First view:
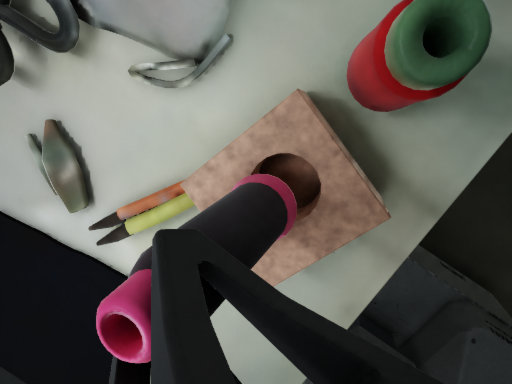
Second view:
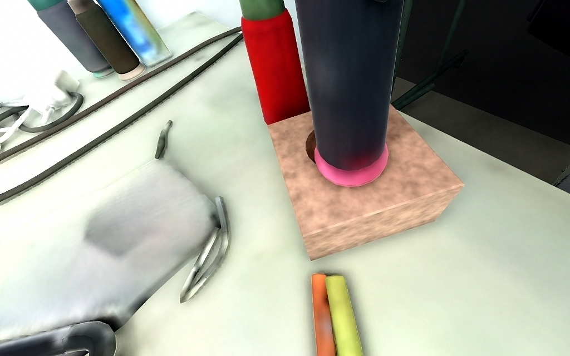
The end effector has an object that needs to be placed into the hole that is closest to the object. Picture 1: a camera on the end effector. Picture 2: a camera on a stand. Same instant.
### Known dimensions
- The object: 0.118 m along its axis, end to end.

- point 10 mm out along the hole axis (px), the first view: (280, 193)

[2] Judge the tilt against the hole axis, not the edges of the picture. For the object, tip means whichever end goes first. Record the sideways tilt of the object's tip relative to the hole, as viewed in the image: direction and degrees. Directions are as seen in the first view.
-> Right, 6.4°
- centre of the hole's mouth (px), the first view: (283, 189)
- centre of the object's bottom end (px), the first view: (262, 207)
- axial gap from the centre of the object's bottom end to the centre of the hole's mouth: 3.9 mm
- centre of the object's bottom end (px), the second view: (349, 156)
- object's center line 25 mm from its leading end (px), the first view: (247, 221)

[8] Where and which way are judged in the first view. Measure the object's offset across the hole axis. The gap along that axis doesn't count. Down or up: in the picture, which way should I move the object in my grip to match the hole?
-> up
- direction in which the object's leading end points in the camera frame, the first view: [0.33, -0.24, 0.91]
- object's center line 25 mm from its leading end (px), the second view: (350, 127)
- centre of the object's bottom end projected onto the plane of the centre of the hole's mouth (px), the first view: (264, 205)
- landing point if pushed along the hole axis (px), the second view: (349, 160)
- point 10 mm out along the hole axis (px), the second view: (337, 132)
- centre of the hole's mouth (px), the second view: (337, 143)
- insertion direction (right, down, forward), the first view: [0.23, -0.25, 0.94]

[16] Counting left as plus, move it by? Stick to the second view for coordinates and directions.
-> 7.3 mm

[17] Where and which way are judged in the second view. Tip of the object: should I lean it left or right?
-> Left.

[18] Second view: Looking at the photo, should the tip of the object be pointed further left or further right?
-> It should be pointed further left.
